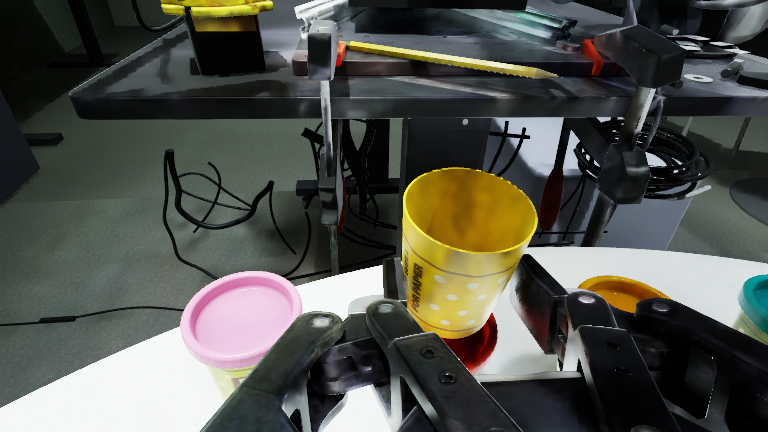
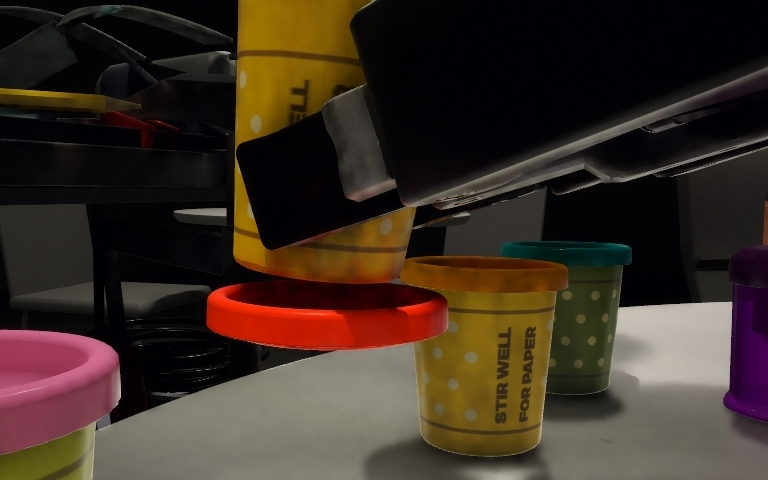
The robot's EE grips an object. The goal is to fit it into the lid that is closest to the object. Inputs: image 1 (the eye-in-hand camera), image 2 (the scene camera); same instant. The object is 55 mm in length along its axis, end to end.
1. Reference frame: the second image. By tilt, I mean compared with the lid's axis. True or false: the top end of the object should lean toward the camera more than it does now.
False
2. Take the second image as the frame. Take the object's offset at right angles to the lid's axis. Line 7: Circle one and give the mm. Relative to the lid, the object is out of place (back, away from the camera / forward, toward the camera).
Back, away from the camera, 6.4 mm
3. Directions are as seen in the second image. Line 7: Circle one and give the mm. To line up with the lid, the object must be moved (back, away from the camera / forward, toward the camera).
Forward, toward the camera, 6.4 mm
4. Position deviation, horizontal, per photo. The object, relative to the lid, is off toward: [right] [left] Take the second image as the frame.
Left
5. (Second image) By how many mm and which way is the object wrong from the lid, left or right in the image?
2.7 mm left
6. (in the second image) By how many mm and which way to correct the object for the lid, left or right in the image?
2.7 mm right
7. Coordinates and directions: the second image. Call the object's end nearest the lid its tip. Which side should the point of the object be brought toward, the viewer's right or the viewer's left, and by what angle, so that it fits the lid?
The viewer's right, 6°
